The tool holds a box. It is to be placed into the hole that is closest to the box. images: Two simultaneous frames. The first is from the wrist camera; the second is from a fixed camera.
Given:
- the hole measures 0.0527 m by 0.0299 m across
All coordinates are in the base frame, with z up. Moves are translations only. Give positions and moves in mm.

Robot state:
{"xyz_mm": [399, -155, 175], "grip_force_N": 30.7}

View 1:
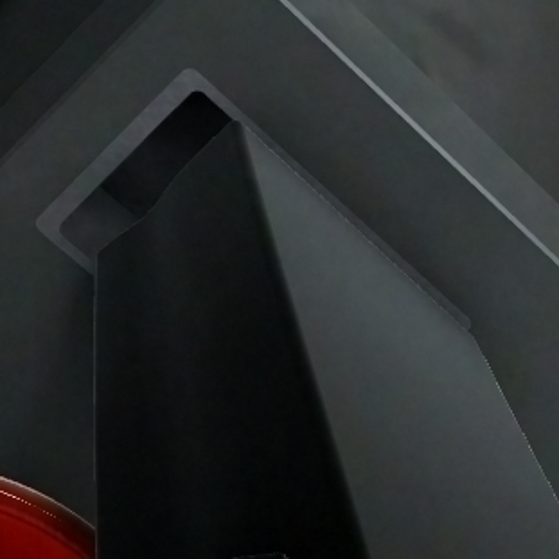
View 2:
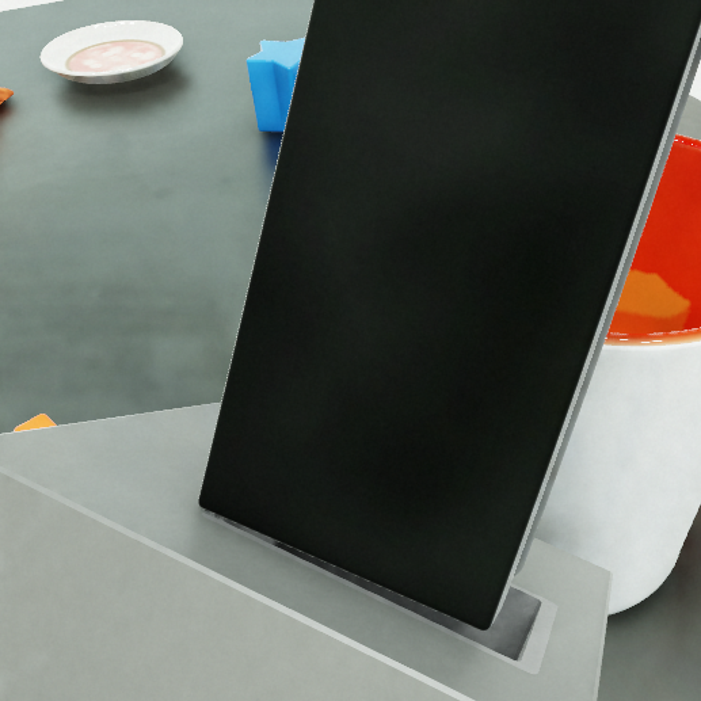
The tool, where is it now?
[399, -155, 175]
